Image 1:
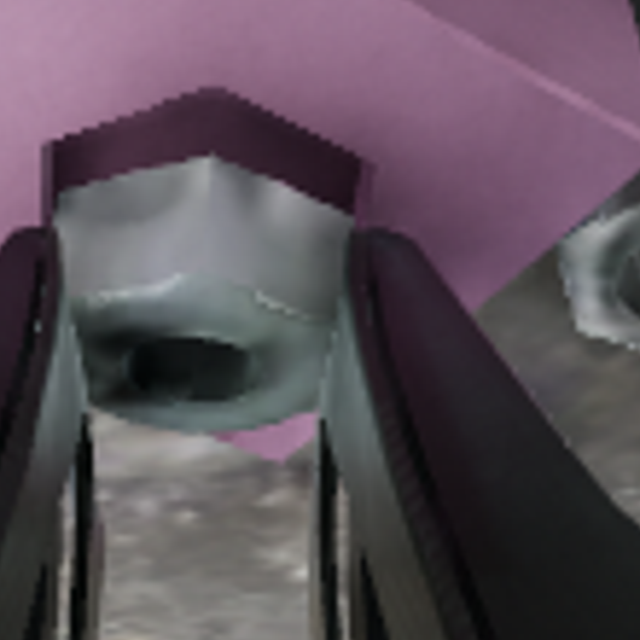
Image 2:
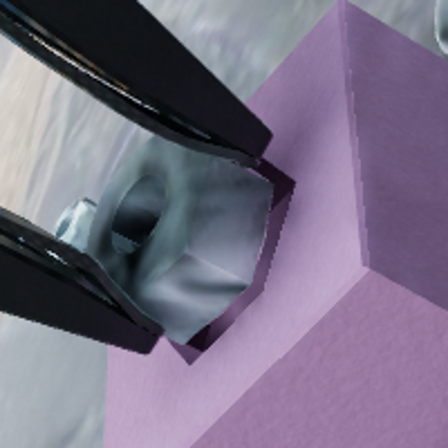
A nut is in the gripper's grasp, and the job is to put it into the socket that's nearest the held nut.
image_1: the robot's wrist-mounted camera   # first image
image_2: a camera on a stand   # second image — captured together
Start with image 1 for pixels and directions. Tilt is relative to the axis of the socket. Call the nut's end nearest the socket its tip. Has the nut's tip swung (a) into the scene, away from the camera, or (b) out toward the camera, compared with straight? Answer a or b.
b
